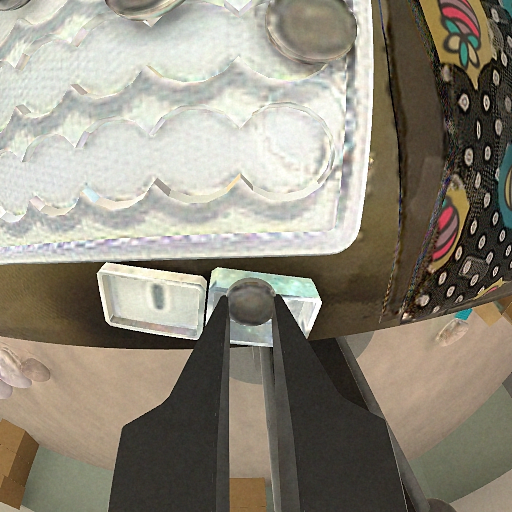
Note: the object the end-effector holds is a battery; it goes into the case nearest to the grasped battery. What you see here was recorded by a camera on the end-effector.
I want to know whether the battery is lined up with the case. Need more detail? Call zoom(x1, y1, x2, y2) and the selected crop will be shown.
zoom(90, 160, 330, 400)
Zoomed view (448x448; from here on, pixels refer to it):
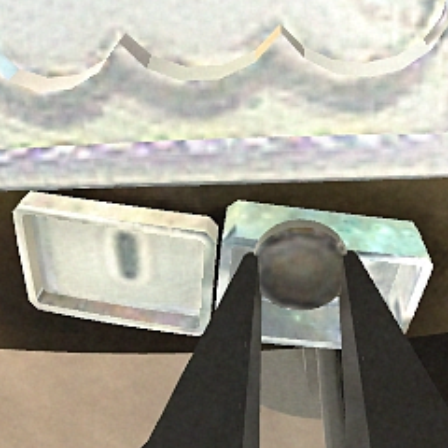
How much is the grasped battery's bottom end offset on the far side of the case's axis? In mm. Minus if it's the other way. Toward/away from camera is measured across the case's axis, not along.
-8
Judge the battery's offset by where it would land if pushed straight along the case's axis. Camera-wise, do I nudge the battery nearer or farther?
farther
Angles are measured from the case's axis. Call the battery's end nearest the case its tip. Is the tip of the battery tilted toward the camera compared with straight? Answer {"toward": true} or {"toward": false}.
{"toward": false}
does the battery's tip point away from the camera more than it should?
yes
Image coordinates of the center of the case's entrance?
[319, 301]
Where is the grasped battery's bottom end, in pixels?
[300, 258]
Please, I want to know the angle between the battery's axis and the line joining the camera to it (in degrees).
31 degrees
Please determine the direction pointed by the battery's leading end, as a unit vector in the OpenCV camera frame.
[-0.03, -0.37, 0.93]
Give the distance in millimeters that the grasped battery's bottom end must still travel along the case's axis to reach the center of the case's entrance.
1 mm
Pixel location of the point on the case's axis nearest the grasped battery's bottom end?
[320, 307]
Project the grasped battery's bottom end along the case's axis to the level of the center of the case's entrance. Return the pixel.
[299, 252]
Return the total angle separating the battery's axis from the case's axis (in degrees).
7 degrees
